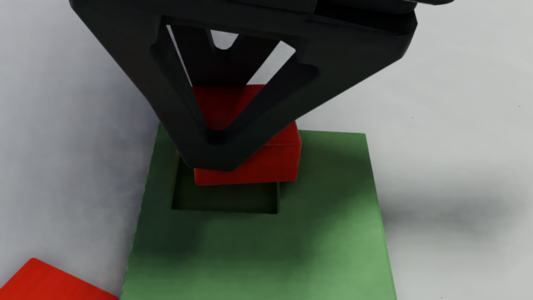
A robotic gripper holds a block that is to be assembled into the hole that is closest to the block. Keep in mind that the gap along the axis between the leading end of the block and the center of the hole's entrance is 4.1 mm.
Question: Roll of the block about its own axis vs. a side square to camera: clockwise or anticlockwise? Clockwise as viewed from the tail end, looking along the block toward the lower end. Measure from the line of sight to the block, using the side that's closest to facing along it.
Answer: anticlockwise

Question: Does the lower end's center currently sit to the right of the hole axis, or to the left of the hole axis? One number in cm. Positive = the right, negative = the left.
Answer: 0.46

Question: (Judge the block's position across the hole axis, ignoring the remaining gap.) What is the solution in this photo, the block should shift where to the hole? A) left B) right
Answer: A

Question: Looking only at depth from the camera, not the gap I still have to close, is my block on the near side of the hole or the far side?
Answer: It's on the far side.

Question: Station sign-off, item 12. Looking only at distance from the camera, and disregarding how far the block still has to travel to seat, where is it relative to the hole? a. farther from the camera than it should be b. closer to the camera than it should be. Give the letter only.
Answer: a

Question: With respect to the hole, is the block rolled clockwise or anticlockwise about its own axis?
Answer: anticlockwise

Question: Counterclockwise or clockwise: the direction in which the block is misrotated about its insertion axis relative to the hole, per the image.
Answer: counterclockwise
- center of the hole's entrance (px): (226, 172)
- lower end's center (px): (241, 150)
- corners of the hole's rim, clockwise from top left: (179, 135), (278, 141), (280, 214), (166, 209)
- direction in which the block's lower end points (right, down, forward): [-0.06, 0.75, 0.66]
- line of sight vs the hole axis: 46 deg
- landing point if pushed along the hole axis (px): (241, 159)
